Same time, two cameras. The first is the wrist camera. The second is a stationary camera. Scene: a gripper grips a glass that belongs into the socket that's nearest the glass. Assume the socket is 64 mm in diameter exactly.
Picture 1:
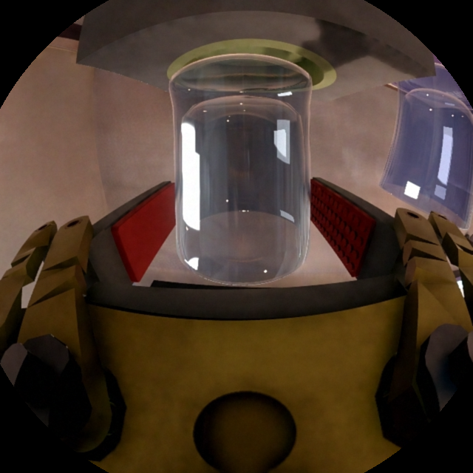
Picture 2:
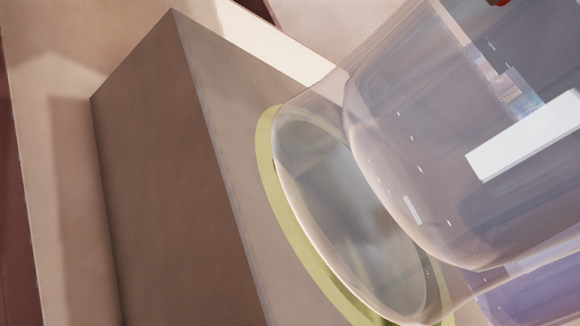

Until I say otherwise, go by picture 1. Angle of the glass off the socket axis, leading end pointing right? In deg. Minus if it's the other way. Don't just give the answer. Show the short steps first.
Leading end at [240, 77]
50 mm back along its center line: [242, 178]
If it were straight, that would be at [240, 178]
The difference has a component of 1.6 px right
At about 2.05 px/mm, that's 1.6 / 2.05 = 0.8 mm
Its back end leans asin(0.8 / 50) = 1° that way, so its leading end points left
=> -1
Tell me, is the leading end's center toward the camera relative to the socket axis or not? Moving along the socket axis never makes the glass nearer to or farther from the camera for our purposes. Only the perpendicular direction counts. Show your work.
Picture 1: leading end at [240, 77], socket at [251, 75]
Picture 2: leading end at [355, 211], socket at [362, 221]
Let g be the gap along the axis, d the offset away from picture 1's camera, and s the offset to the right in picture 1
s ≈ -5.0 mm
In picture 1 it looks 1.2 mm out along the axis: 0.95 g + 0.32 d + 0.01 s = 1.2
In picture 2 it looks -3.1 mm across the axis (down is positive): 0.89 d + 0.45 s = -3.1
Solving: g = 1.6 mm, d = -1.0 mm
=> yes
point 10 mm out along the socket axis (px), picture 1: [251, 94]
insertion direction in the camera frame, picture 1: [-0.01, -0.86, -0.51]
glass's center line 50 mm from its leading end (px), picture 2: [542, 86]
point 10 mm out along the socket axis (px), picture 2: [394, 200]
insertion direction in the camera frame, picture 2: [-0.71, 0.57, 0.42]
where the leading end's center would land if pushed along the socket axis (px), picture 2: [350, 214]
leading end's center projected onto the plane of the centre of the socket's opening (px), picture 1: [240, 74]
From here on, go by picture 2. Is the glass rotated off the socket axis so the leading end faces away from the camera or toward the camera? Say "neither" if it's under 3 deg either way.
neither
